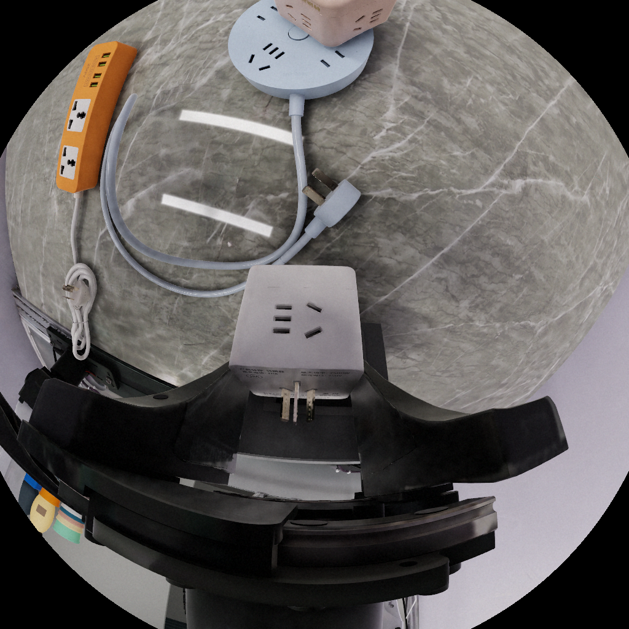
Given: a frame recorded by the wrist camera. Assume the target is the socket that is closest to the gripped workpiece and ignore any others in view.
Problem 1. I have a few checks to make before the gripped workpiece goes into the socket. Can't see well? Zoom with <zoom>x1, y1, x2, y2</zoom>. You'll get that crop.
<zoom>200, 230, 420, 450</zoom>
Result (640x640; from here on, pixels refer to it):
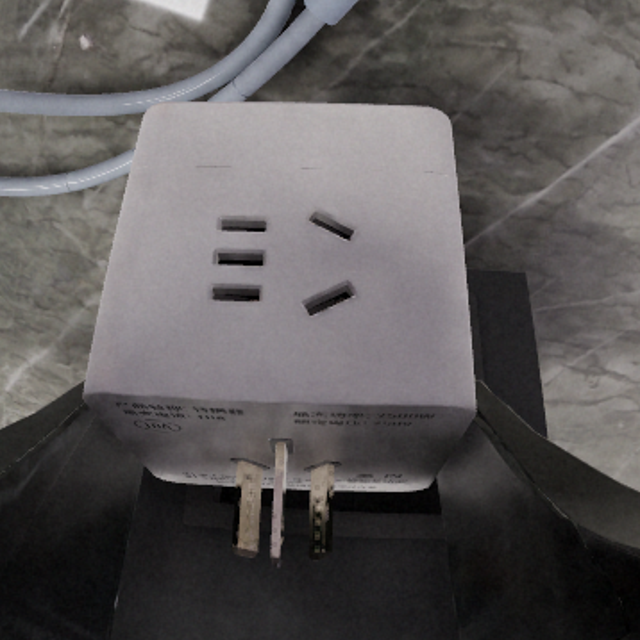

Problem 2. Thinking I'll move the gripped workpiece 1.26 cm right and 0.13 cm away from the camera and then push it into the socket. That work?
No. Tilt the gripped workpiece's rear end 3° right and 7° away from the camera, pivoting on its leading end. Then make that move, and slide it straight in.
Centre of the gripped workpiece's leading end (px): (297, 369)
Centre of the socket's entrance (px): (345, 399)
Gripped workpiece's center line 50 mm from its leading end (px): (287, 262)
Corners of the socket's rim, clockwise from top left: (237, 295), (456, 309), (468, 514), (212, 502)
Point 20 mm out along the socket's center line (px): (352, 363)
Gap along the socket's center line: 1.63 cm
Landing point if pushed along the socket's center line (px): (295, 398)
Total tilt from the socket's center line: 7°
